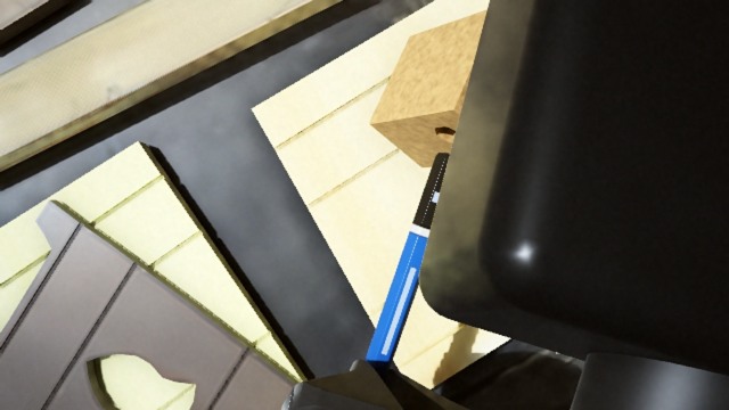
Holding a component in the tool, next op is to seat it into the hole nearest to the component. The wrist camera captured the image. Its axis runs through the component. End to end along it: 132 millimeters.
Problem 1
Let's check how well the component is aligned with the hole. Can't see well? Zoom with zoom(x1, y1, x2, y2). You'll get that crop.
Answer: zoom(390, 100, 560, 270)
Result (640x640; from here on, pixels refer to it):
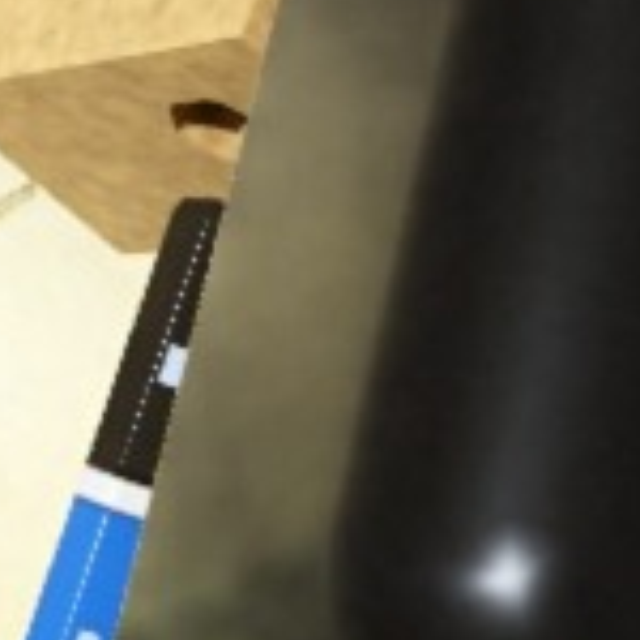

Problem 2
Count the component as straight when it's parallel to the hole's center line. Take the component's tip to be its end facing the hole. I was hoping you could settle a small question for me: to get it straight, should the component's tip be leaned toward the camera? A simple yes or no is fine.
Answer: No

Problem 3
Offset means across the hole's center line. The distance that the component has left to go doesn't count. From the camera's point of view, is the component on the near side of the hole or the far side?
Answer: The near side.

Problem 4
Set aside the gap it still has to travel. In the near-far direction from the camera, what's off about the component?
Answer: It's too near the camera.

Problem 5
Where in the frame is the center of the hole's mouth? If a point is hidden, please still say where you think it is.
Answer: (218, 129)

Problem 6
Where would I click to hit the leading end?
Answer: (227, 202)

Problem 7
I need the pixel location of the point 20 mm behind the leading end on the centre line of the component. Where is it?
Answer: (144, 444)

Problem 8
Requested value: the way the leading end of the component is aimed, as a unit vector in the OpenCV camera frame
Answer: [0.32, -0.95, -0.05]

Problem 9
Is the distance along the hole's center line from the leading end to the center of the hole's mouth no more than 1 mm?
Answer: No

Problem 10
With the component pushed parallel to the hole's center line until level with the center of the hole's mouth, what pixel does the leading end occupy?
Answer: (266, 108)

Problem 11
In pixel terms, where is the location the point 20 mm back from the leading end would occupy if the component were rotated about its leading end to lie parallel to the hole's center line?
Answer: (136, 426)
